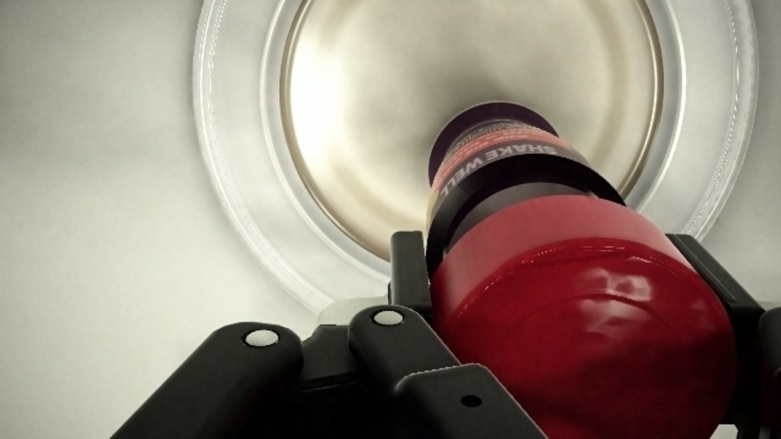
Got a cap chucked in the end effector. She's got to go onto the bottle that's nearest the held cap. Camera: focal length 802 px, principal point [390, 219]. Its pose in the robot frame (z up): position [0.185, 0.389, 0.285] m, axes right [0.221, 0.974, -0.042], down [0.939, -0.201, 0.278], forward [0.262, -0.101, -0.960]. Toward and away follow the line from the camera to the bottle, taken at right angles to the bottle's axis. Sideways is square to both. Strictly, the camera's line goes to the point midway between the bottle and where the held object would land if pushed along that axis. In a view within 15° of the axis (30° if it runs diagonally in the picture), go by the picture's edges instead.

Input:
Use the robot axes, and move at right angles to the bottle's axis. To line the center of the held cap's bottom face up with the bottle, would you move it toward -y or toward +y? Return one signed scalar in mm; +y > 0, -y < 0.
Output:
0
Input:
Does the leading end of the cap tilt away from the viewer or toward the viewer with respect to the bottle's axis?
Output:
toward
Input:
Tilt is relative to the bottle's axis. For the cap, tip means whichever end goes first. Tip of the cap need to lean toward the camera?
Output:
No
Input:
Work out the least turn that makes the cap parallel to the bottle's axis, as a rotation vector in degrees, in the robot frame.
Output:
[2, -5, 0]
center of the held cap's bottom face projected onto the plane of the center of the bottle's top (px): [533, 260]
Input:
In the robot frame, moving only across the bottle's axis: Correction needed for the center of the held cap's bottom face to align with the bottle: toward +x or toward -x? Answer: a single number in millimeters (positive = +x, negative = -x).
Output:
3
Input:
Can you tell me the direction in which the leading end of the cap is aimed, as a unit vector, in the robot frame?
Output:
[-0.08, -0.03, -1.00]
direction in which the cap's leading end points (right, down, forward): [-0.01, -0.35, 0.94]
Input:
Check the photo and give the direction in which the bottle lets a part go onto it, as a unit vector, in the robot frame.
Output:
[0.00, 0.00, -1.00]
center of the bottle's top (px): [537, 272]
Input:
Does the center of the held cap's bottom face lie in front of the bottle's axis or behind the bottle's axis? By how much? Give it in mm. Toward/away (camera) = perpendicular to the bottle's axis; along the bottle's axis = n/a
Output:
in front, 3 mm
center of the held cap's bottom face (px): [556, 321]
